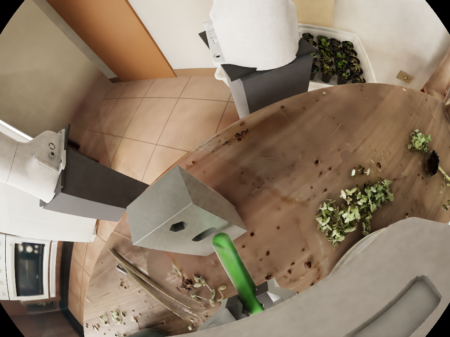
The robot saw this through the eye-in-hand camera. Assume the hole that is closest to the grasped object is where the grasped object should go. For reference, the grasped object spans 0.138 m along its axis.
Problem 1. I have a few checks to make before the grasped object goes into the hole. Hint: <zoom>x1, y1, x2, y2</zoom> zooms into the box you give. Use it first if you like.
<zoom>170, 200, 280, 310</zoom>
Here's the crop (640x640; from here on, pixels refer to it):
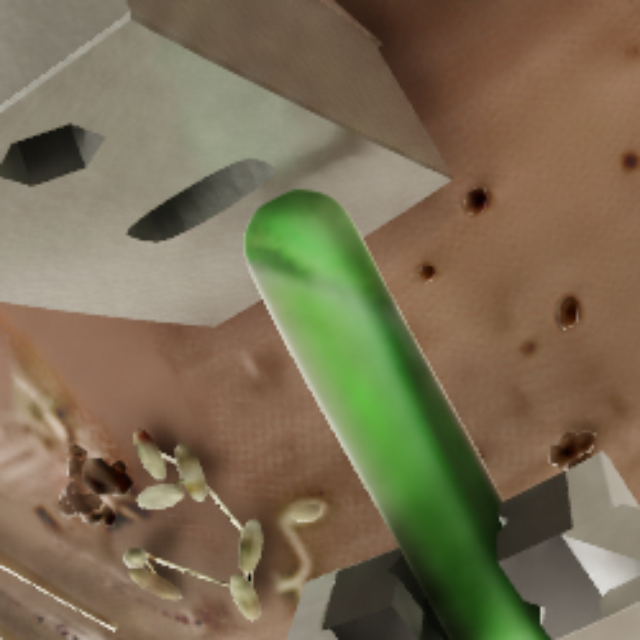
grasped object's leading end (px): x=278, y=199
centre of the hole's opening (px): x=201, y=202
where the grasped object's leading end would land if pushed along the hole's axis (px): x=268, y=179
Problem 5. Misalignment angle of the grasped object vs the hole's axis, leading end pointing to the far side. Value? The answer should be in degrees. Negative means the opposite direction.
-8
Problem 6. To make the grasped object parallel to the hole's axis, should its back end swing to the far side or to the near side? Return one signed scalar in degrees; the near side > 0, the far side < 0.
8
